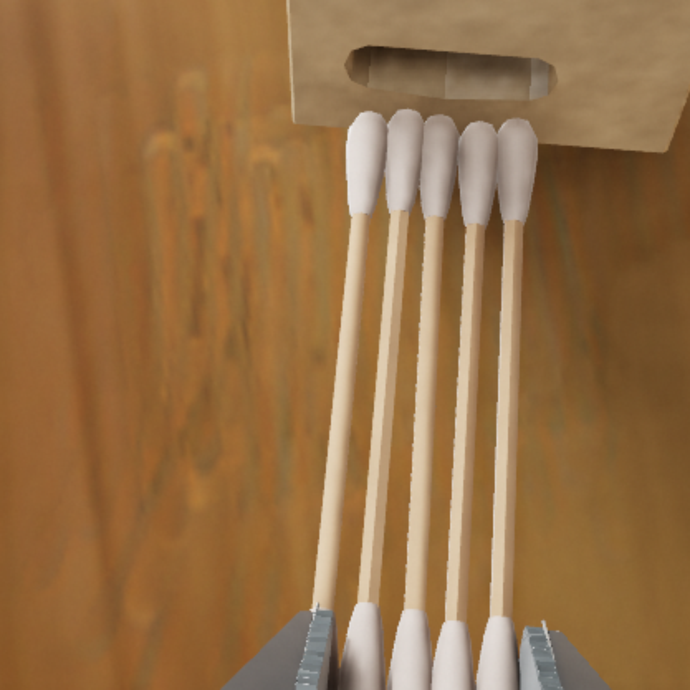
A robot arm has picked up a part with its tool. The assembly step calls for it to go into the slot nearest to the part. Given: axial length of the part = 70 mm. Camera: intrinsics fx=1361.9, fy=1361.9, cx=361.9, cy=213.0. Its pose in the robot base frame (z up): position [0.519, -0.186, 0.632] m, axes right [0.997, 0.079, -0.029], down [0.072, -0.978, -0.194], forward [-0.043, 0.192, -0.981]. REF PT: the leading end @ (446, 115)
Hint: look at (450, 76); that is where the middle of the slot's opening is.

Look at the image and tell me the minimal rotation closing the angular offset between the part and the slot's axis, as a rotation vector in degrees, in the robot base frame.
[0, 0, 0]
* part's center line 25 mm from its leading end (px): (433, 313)
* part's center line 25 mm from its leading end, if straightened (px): (433, 313)
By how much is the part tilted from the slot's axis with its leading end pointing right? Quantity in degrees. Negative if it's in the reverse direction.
0
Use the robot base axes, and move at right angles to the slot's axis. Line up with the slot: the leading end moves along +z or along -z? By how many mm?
2.2 mm -z
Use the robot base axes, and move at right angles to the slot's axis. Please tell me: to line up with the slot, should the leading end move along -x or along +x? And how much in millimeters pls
0.3 mm +x
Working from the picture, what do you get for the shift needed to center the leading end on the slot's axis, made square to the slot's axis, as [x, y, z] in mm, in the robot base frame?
[0.3, -0.8, -2.2]
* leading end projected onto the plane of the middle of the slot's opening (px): (449, 64)
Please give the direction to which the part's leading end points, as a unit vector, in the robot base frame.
[0.00, 0.94, -0.33]
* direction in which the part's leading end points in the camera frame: [0.08, -0.86, 0.50]
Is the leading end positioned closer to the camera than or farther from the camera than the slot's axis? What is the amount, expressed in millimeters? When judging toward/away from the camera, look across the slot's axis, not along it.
2.3 mm closer
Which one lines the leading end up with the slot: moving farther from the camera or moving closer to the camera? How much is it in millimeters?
2.3 mm farther
